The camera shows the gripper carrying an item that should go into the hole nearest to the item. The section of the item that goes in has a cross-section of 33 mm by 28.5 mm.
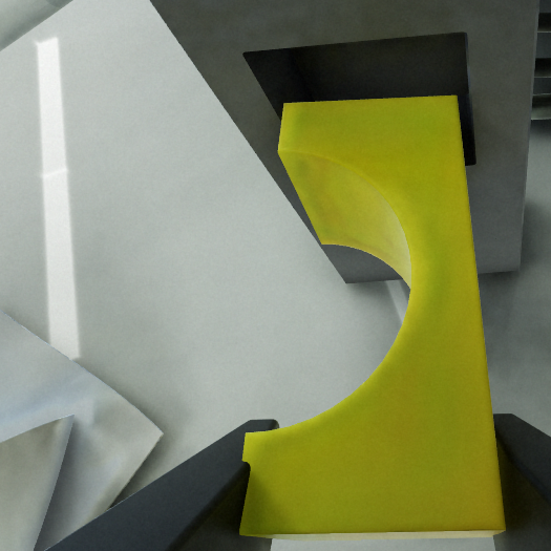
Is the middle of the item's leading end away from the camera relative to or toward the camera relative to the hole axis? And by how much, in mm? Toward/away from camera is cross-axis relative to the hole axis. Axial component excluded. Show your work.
Leading end at (381, 153), hole at (376, 116)
Gap along the axis ≈ 1.3 mm
Pushed straight in, it lands at (381, 147)
Its miss has a component of 30.9 px away from the camera
Scale that way ≈ 3.27 px/mm
Offset = 30.9 / 3.27 = 9.4 mm
So: away, 9.4 mm
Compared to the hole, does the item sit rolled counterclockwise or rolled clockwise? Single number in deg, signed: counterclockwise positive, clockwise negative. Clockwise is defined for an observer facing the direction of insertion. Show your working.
Across its leading end, its midline runs from (306, 159) to (457, 148)
Matched to the hole, that would run from (308, 162) to (457, 145)
So it's rolled about 4° clockwise
So: -4
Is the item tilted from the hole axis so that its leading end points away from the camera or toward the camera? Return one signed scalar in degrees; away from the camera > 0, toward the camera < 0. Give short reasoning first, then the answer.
Leading end at (381, 153)
50 mm back along its center line: (383, 442)
If it were straight, that would be at (383, 445)
The difference has a component of 2.1 px toward the camera
At about 0.75 px/mm, that's 2.1 / 0.75 = 2.8 mm
Its rear end leans asin(2.8 / 50) = 3° that way, so its leading end points away from the camera
So: +3
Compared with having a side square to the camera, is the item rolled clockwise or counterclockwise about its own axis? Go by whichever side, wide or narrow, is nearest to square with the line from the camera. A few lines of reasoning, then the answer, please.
Across its leading end, its midline runs from (306, 159) to (457, 148)
Square to the camera, that would run from (305, 153) to (457, 153)
So it's rolled about 7° counterclockwise
So: counterclockwise
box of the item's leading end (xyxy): [283, 86, 458, 204]
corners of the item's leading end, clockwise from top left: (283, 101), (457, 86), (458, 195), (324, 204)
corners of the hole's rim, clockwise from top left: (242, 53), (466, 23), (476, 164), (314, 181)
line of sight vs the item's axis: 53 deg
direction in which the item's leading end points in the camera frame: [-0.02, -0.84, 0.54]
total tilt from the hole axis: 3 deg
